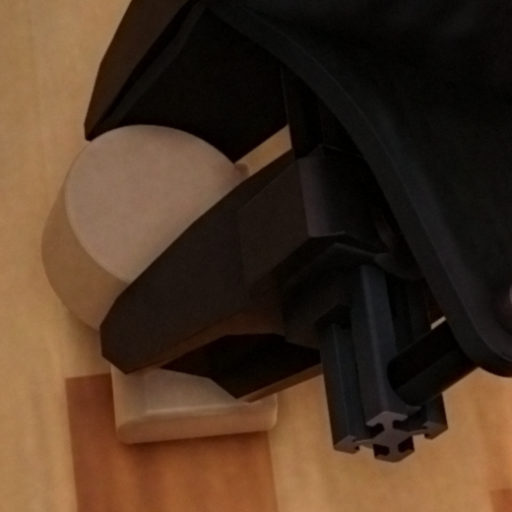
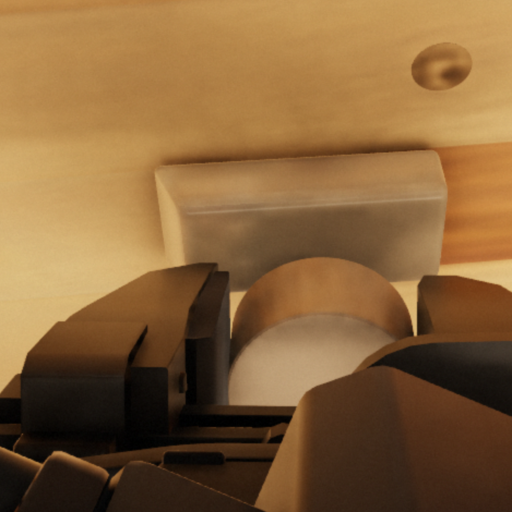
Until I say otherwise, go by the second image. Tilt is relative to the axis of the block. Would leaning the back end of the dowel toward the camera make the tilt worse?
Yes

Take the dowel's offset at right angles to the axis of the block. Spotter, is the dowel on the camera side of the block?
No

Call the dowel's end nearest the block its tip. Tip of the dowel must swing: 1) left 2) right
1

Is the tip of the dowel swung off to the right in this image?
Yes.
